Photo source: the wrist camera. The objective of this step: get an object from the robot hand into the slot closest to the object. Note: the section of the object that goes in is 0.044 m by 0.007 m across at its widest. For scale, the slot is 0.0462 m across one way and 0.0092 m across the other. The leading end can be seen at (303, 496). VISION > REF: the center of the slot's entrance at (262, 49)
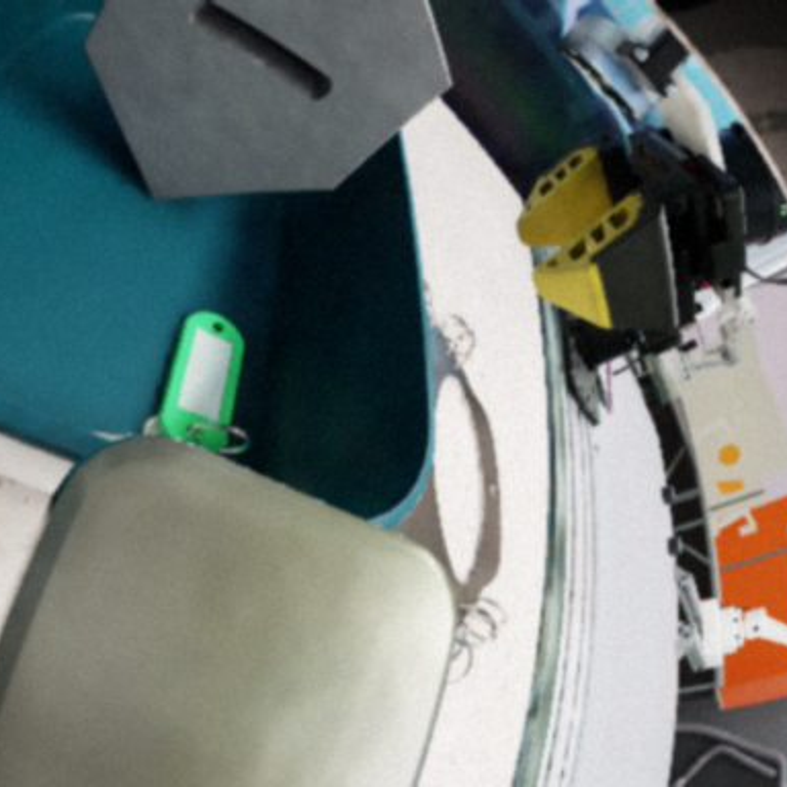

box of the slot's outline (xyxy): [190, 1, 330, 99]
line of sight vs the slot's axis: 21°
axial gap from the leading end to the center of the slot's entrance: 121.1 mm
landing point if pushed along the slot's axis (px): (336, 51)
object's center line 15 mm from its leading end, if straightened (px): (288, 645)
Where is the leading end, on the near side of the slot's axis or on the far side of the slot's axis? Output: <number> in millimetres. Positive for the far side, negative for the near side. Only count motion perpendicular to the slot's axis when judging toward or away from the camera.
-4.6
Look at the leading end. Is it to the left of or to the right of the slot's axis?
right
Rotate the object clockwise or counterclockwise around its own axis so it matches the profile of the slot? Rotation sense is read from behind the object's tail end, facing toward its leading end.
clockwise
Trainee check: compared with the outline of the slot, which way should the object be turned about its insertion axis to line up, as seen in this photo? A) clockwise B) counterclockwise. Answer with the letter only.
A
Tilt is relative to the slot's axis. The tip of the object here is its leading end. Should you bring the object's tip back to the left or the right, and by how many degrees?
The left, 11°
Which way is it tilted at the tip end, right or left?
right
